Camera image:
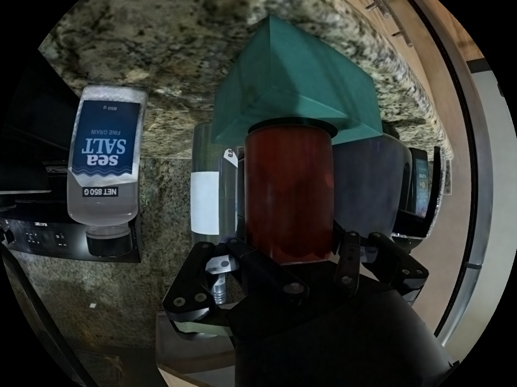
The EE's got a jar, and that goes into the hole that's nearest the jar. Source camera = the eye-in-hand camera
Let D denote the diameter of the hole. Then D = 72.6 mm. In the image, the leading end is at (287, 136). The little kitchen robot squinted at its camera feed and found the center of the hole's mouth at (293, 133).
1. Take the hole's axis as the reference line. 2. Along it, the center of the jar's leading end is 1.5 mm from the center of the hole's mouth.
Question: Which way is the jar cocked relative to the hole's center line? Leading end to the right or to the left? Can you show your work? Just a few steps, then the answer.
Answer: Leading end at (287, 136)
50 mm back along its center line: (289, 197)
If it were straight, that would be at (287, 197)
The difference has a component of 1.7 px to the right
At about 1.23 px/mm, that's 1.7 / 1.23 = 1.4 mm
Its rear end leans asin(1.4 / 50) = 2° that way, so its leading end points to the left
Final answer: Left
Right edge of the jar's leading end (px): (328, 136)
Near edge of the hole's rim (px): (293, 116)
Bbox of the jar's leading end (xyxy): [246, 122, 328, 146]
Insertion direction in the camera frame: [0.01, -1.00, -0.03]
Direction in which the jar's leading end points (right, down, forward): [-0.01, -1.00, -0.02]
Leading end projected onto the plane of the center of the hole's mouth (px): (287, 135)
